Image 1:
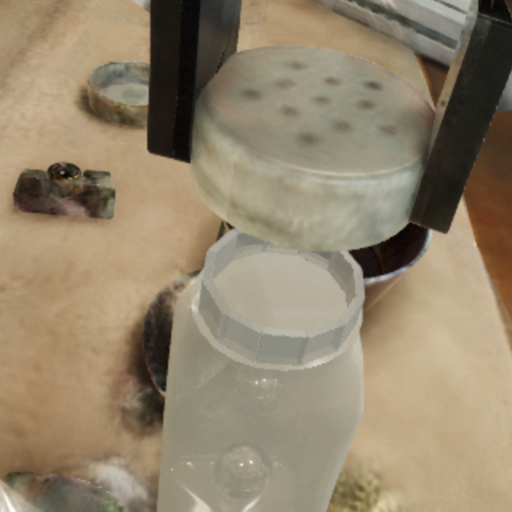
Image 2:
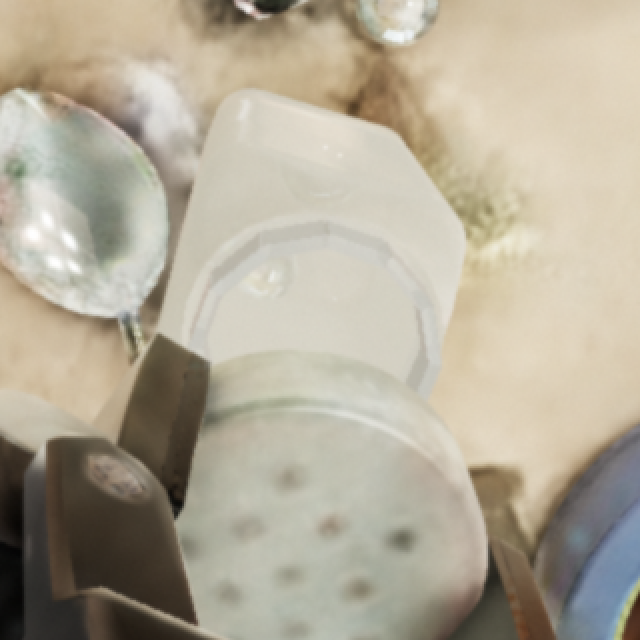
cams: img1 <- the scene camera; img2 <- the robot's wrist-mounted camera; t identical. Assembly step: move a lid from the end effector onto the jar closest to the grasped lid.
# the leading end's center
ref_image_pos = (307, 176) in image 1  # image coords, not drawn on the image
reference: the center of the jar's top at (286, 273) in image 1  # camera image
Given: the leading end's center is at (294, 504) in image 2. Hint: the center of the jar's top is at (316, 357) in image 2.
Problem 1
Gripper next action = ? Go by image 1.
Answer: Move the lid 7.9 mm further from the camera. Then guide it straight on.

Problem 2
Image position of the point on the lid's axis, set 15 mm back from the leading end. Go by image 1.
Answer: (322, 105)

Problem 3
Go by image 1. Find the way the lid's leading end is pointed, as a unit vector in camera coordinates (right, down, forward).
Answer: [-0.23, 0.77, 0.59]

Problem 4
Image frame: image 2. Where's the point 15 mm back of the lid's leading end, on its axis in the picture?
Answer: (294, 568)

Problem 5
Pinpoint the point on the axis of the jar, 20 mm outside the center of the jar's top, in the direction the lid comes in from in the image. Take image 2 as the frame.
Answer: (323, 412)

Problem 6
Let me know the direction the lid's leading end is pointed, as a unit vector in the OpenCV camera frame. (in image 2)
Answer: [0.03, -0.17, 0.98]

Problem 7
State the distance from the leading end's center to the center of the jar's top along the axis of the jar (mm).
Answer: 31.9 mm

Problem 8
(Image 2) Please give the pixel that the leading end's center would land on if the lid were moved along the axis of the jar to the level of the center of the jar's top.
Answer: (287, 403)

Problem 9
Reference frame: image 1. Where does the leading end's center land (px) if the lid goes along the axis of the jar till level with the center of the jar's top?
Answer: (278, 299)

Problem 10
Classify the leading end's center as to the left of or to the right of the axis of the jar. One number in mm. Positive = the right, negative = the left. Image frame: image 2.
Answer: -4.6

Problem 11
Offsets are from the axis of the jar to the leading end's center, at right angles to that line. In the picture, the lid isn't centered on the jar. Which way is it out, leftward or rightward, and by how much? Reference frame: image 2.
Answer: Leftward, 4.6 mm
